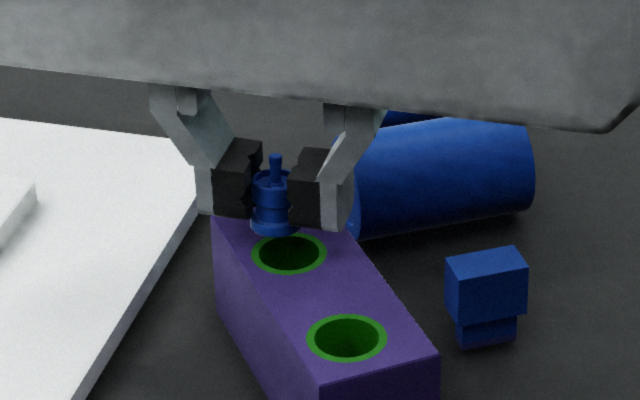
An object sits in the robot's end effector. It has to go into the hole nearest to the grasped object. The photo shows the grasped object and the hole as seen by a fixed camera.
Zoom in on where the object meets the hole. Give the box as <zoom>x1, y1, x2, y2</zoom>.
<zoom>180, 140, 350, 310</zoom>
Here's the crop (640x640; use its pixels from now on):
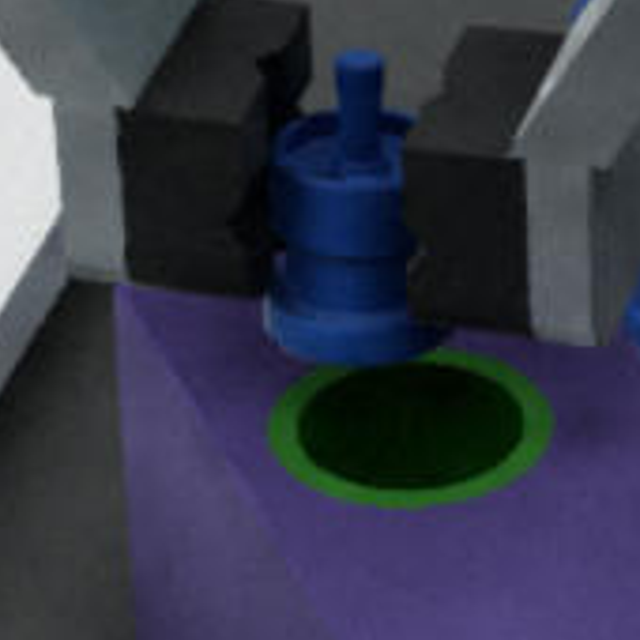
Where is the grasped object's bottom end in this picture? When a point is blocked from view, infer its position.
[361, 324]
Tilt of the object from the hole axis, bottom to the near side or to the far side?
near side
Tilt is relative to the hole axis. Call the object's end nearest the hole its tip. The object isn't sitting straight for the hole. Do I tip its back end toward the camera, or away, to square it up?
Toward
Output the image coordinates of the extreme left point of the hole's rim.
[295, 430]
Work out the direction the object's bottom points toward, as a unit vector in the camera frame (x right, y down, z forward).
[0.00, 0.89, 0.46]
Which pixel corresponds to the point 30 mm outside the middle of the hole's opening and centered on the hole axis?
[397, 85]
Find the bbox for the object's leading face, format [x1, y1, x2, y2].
[264, 279, 458, 370]
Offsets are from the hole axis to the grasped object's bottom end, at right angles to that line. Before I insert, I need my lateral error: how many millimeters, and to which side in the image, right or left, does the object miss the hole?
3.4 mm, left
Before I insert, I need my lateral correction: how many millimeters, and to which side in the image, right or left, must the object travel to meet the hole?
3.4 mm, right
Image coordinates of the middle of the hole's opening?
[410, 425]
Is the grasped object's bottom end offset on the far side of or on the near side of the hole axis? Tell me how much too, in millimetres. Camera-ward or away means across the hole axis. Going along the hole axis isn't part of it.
far side, 5.8 mm
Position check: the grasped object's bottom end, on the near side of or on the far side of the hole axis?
far side
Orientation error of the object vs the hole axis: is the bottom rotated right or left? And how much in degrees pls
left, 1.7°
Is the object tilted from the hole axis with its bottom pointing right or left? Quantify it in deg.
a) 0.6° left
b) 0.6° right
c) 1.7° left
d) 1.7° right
c
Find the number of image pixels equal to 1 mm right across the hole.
13.3
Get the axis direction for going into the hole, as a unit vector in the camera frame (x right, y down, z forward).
[0.02, 0.84, 0.54]
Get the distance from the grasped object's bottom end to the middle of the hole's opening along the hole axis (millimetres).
5.5 mm
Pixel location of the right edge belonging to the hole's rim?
[524, 420]
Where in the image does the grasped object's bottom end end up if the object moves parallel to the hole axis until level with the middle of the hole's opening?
[364, 384]
